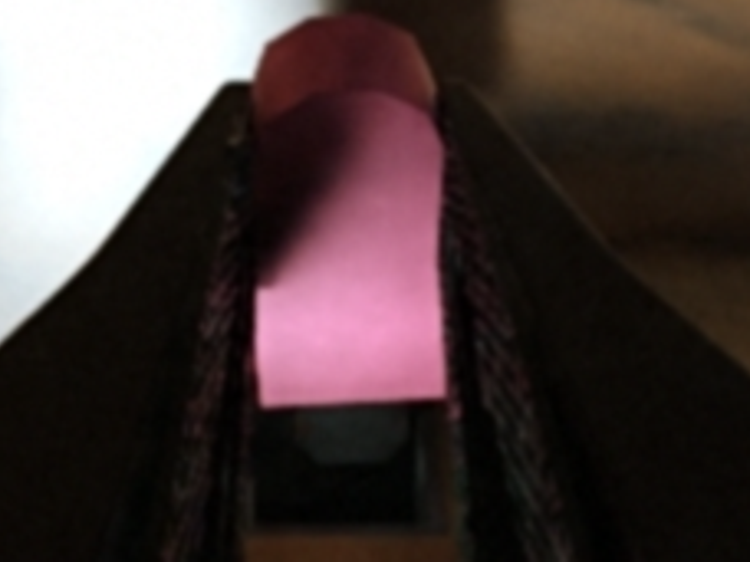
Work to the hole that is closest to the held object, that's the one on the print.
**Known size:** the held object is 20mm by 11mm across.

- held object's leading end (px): [352, 442]
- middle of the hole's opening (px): [333, 464]
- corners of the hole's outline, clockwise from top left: [246, 411], [418, 410], [430, 523], [240, 524]
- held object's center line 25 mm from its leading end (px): [348, 298]
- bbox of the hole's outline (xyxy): [240, 410, 430, 524]
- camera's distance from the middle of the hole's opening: 13.6 cm
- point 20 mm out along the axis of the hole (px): [331, 350]
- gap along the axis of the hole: 1 mm
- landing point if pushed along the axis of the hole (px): [352, 447]
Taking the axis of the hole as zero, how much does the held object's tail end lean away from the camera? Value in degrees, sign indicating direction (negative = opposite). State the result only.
0
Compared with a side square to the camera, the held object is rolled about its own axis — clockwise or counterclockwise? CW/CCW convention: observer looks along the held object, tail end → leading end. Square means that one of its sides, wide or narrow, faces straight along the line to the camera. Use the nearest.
counterclockwise
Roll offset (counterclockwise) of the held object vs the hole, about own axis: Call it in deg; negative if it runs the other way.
+2
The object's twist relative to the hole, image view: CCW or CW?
CCW
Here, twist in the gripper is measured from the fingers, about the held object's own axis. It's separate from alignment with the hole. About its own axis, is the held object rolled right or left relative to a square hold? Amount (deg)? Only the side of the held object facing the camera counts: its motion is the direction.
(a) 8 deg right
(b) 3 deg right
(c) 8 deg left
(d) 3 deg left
b
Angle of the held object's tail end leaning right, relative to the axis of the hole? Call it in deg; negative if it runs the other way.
-1
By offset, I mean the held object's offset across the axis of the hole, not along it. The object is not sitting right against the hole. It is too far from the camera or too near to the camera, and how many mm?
Too far from the camera, by 2 mm.
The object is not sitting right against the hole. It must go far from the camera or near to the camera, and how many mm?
Near to the camera, by 2 mm.
